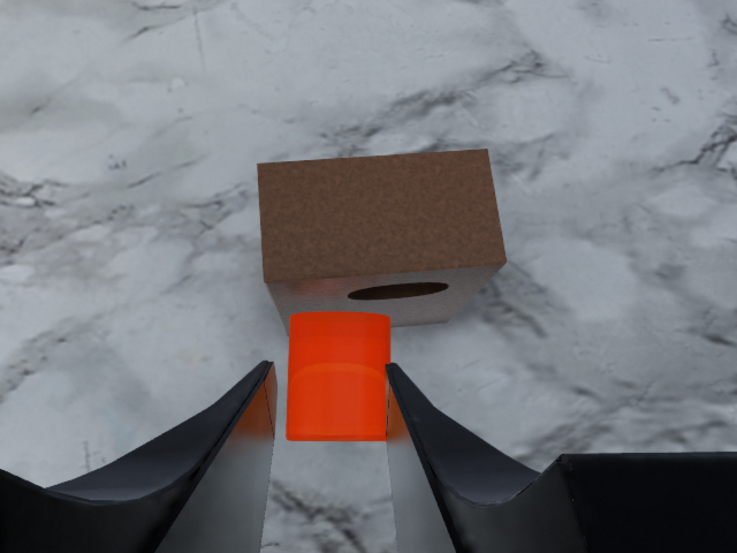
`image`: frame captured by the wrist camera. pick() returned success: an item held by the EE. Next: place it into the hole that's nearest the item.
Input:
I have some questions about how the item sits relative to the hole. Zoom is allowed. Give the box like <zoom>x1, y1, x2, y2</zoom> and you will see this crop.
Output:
<zoom>150, 150, 540, 540</zoom>
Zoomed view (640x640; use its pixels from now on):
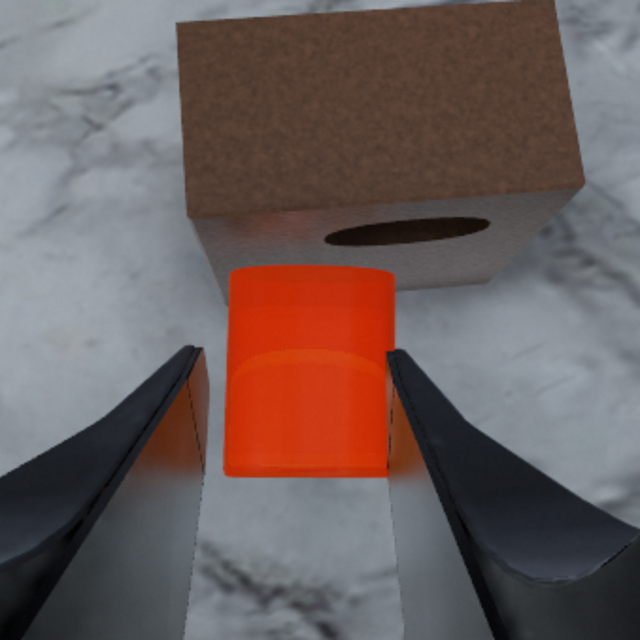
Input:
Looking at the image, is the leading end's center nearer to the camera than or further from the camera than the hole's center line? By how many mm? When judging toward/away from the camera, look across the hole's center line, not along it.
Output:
Nearer, 5.6 mm
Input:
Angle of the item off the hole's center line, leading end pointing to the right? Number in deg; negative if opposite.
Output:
6
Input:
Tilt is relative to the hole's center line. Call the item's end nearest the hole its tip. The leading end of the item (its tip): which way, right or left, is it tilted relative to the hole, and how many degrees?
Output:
Right, 6°
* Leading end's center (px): [312, 274]
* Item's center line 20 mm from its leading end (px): [310, 403]
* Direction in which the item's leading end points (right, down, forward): [0.01, -0.96, 0.27]
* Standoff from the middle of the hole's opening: 6.5 mm
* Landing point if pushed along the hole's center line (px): [309, 234]
